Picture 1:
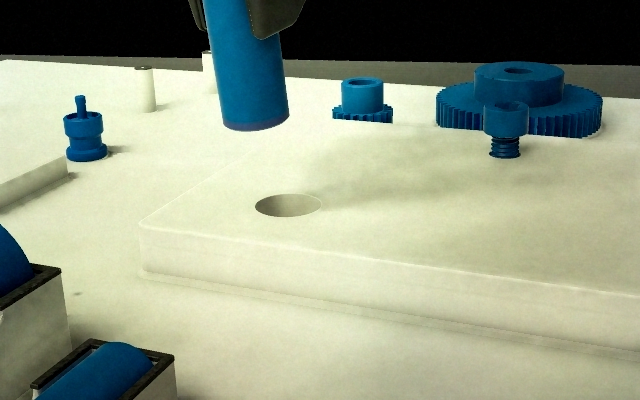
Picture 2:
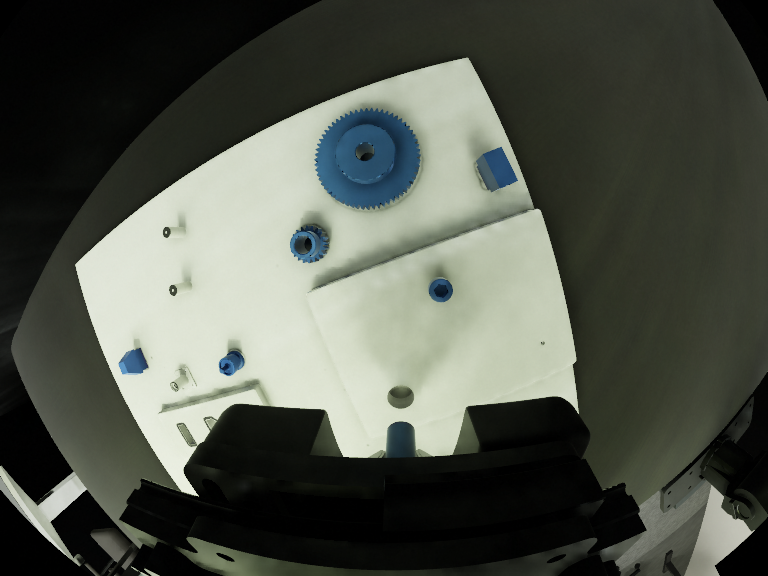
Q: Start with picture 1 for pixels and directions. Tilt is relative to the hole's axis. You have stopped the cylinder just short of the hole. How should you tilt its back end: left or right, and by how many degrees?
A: Right, 5°

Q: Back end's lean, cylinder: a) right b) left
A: b

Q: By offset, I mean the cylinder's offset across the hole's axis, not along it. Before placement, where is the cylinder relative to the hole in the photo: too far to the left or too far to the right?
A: It's too far to the left.

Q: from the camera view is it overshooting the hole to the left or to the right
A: to the left

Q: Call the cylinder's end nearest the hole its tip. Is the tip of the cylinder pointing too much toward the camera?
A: No

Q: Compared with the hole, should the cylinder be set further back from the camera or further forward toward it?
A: Further back

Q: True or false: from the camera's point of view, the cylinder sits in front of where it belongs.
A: True
